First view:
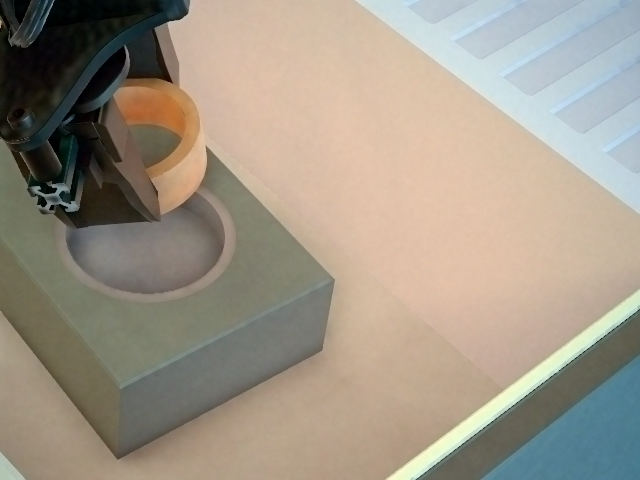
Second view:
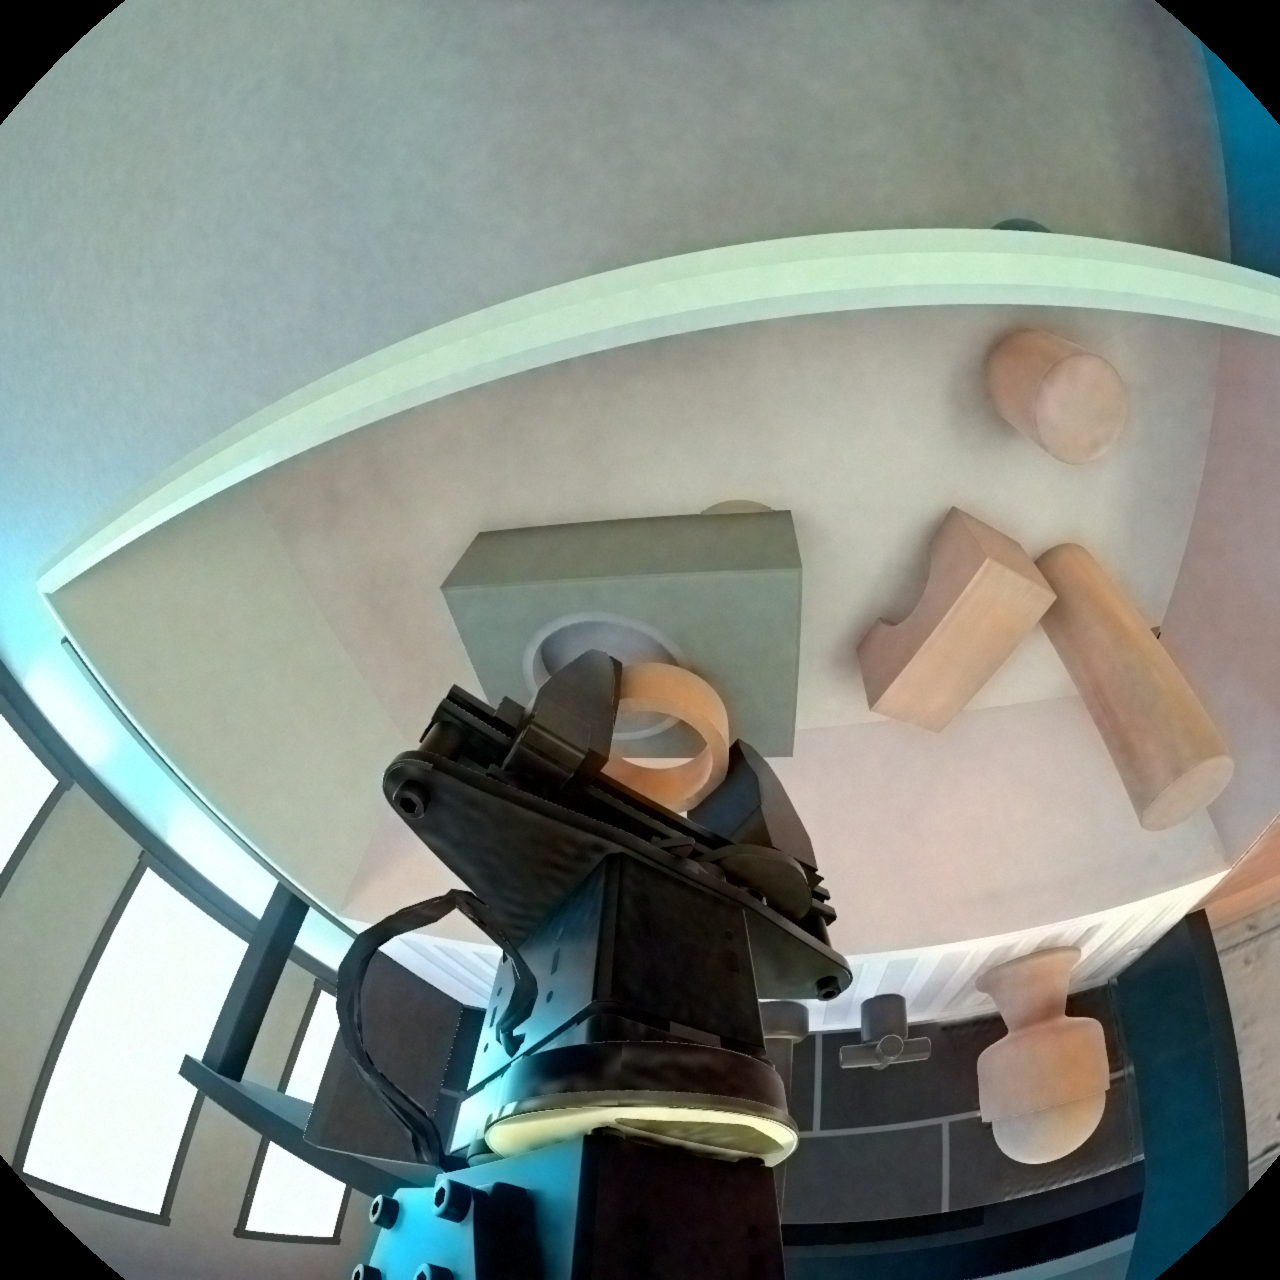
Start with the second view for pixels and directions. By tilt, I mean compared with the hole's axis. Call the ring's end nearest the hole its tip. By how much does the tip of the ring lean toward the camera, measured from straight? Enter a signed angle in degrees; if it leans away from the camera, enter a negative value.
-11°

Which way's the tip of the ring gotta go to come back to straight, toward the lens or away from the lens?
Toward

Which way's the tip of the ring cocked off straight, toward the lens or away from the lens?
Away

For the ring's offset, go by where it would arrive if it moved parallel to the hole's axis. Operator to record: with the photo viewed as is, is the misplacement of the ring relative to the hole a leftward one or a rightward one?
Rightward

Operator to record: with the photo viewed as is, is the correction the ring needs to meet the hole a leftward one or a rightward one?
Leftward

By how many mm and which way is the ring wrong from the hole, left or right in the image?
15.6 mm right

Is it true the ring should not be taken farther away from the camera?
Yes
